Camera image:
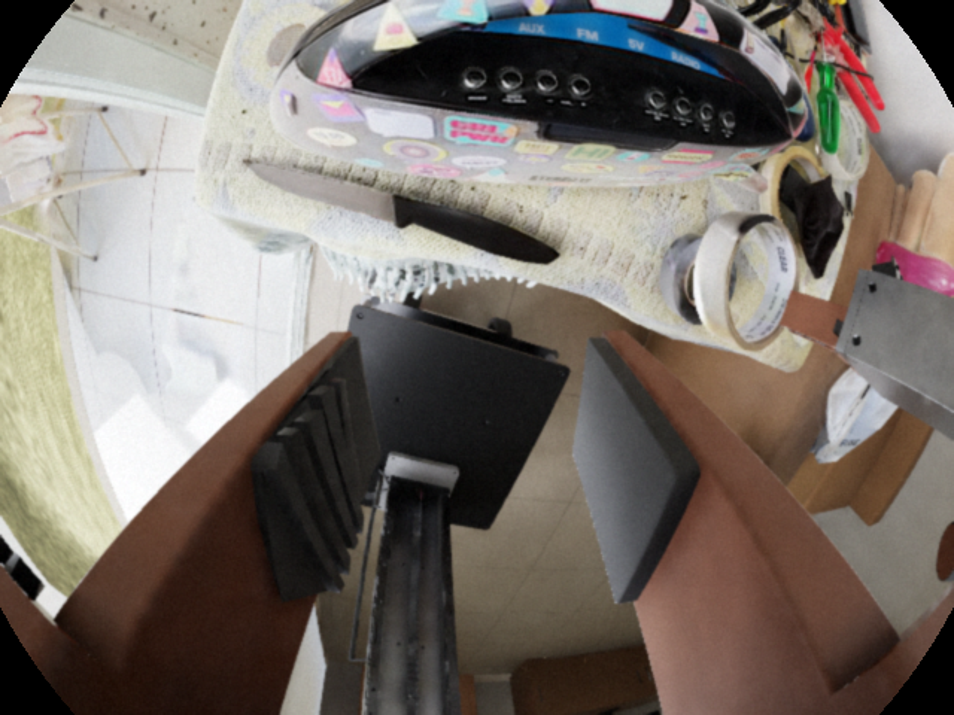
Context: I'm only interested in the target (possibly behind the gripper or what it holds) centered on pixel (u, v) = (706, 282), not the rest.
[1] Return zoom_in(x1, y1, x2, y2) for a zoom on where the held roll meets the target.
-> zoom_in(610, 170, 820, 380)
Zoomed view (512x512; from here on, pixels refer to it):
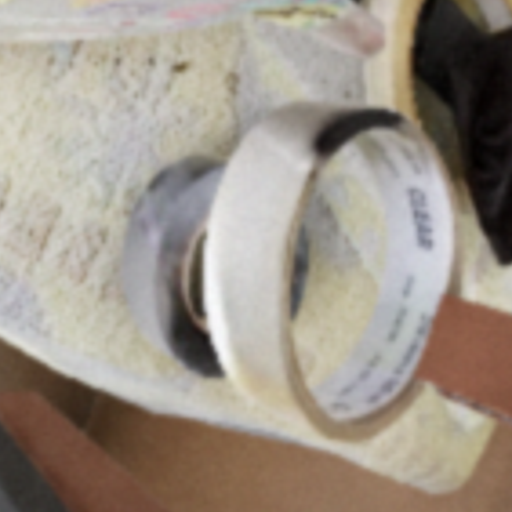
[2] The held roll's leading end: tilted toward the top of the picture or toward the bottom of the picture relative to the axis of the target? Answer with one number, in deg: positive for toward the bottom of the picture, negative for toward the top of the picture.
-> +4
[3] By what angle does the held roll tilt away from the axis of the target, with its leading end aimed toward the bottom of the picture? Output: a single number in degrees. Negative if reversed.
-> +4
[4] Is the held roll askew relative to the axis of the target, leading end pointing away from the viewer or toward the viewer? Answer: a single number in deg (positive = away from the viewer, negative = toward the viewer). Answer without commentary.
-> -6
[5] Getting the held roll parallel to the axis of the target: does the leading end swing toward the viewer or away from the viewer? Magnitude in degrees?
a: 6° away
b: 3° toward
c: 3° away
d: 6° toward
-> a
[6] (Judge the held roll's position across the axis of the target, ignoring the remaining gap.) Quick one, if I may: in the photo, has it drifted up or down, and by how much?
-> Up, 12.8 mm
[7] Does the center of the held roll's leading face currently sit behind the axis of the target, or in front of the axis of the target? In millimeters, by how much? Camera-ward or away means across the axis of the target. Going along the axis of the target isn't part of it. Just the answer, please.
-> behind, 0.5 mm
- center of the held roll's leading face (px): (310, 257)
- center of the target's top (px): (236, 273)
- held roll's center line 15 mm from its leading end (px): (348, 267)
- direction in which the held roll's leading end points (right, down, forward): [-0.20, -0.34, 0.92]
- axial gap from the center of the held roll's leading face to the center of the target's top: 30.9 mm
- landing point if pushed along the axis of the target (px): (248, 236)
